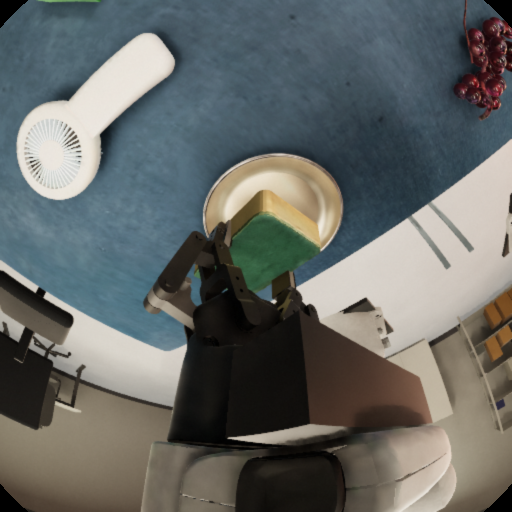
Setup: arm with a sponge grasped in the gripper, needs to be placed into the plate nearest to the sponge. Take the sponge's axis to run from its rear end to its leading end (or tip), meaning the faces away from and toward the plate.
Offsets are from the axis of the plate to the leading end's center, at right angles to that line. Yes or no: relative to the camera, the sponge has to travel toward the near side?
Yes
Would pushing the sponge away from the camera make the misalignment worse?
Yes
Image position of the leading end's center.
[254, 240]
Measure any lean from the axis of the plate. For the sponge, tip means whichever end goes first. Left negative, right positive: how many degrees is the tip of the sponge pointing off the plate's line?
6°
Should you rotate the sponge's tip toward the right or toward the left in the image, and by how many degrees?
Toward the left, 6°
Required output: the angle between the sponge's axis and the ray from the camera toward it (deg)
48
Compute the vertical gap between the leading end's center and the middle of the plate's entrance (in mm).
12.7
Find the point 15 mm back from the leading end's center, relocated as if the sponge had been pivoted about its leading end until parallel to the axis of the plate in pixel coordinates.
[255, 251]
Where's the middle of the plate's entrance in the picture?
[275, 222]
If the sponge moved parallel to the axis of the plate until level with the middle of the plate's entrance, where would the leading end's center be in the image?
[253, 232]
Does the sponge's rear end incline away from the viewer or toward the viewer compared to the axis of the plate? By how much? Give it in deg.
7° away
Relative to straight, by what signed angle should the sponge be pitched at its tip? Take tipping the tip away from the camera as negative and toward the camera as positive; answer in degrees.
-7°
